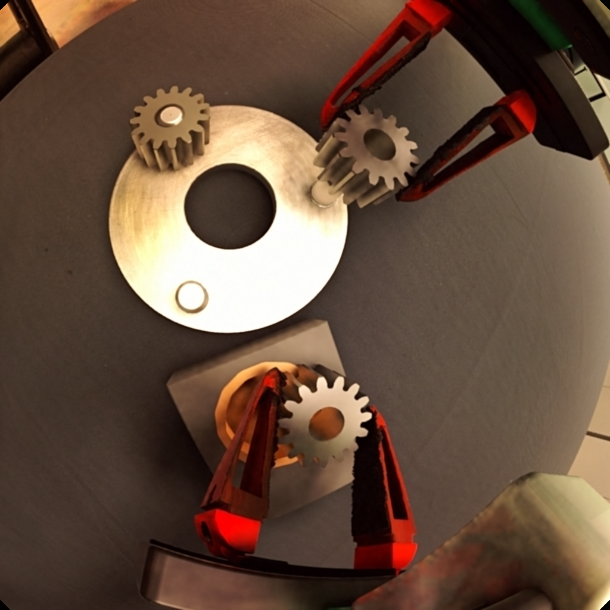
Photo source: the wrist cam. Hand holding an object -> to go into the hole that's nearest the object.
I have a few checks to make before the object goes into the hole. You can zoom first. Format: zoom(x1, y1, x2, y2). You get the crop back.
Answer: zoom(120, 260, 410, 550)
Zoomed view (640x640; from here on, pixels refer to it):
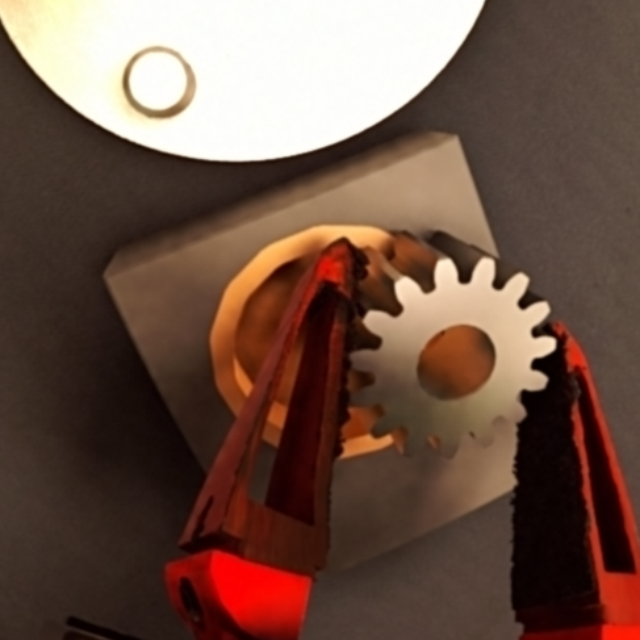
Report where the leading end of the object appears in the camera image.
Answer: (414, 321)
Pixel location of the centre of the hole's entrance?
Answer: (340, 349)
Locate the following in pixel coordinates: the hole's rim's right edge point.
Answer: (441, 339)
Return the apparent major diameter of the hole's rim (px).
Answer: 211 px
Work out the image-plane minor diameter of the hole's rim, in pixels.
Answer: 191 px
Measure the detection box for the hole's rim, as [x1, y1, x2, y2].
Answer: [232, 247, 440, 442]
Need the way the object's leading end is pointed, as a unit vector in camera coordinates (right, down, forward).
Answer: [-0.30, 0.00, 0.95]
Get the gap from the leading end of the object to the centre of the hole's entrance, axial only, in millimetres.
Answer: 2 mm
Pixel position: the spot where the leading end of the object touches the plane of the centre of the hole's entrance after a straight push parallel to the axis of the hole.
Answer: (411, 318)
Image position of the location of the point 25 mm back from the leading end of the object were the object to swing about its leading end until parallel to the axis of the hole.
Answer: (456, 362)
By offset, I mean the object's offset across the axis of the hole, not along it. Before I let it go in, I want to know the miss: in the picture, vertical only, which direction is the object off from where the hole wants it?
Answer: Up
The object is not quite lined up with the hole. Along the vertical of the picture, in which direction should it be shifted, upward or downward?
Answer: Downward
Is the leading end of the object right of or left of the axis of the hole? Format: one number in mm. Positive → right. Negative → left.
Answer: 16
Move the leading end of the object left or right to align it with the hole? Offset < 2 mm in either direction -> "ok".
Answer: left
